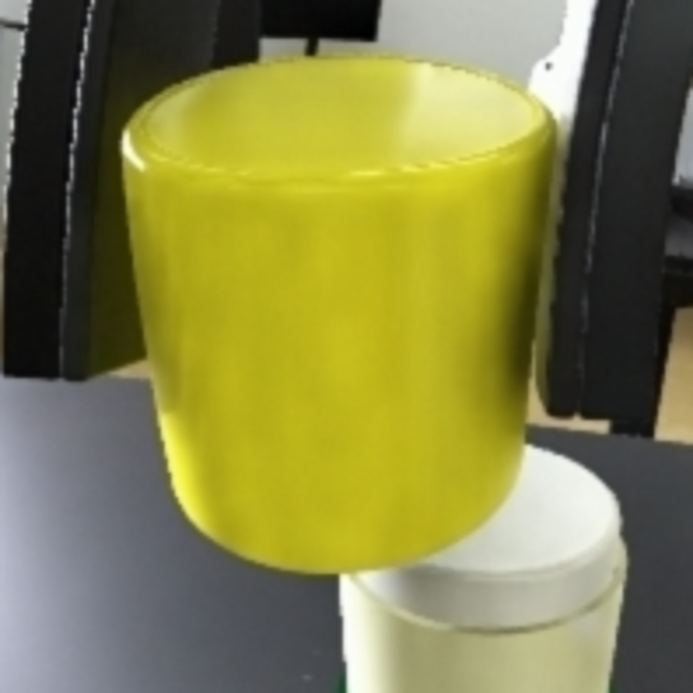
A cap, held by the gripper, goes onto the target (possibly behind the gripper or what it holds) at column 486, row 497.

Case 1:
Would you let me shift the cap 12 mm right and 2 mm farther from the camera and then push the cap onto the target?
No. Tilt the cap's top 12 degrees farther from the camera, pivoting on its bottom. Then make that move, and push it straight on.
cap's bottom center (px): (346, 442)
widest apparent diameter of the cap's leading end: 352 px
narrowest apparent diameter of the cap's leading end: 227 px
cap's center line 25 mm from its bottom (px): (339, 156)
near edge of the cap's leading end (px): (332, 575)
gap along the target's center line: 6 mm
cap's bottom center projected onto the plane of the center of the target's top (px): (347, 502)
